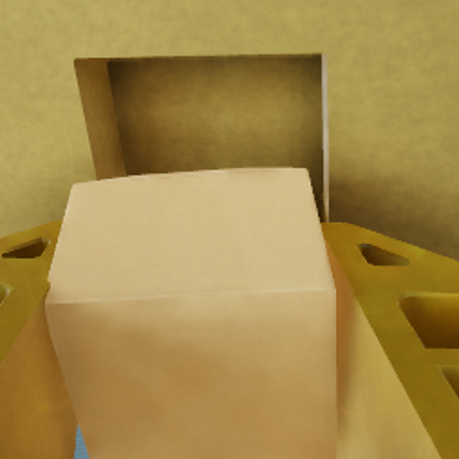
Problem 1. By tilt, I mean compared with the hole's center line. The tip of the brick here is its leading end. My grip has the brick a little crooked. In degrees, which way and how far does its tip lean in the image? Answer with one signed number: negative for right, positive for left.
7°
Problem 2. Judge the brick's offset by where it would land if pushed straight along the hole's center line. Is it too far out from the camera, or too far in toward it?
Too far out from the camera, 10.0 mm.
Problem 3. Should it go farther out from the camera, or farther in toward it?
Farther in toward the camera, 10.0 mm.
